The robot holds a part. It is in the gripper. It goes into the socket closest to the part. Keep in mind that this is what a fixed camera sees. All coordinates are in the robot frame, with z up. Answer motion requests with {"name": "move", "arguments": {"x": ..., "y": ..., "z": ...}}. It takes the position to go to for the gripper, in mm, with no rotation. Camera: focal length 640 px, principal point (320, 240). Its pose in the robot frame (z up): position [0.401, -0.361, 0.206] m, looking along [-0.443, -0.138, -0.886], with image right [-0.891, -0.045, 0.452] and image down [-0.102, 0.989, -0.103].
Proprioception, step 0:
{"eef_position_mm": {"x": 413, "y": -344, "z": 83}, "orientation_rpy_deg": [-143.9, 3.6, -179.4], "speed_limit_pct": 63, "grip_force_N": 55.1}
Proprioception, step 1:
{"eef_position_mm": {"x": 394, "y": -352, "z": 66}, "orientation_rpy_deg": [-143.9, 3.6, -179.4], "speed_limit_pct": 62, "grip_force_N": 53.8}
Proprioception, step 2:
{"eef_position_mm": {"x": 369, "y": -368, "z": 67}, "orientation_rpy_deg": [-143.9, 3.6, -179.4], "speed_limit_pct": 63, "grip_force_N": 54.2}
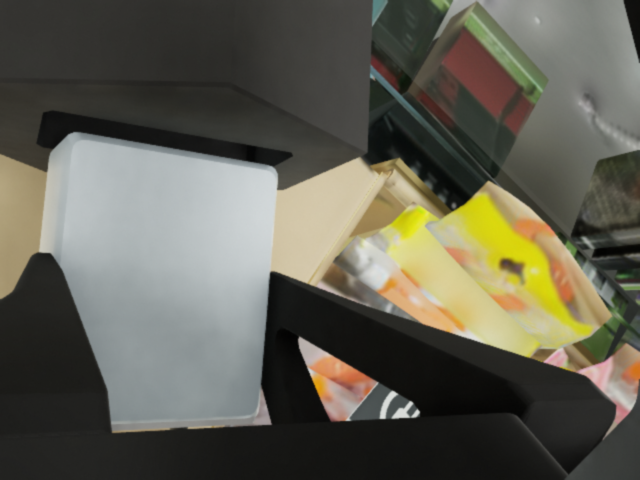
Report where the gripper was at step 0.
{"x": 413, "y": -344, "z": 83}

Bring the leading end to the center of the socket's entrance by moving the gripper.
{"name": "move", "arguments": {"x": 369, "y": -369, "z": 66}}

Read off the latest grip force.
54.2 N
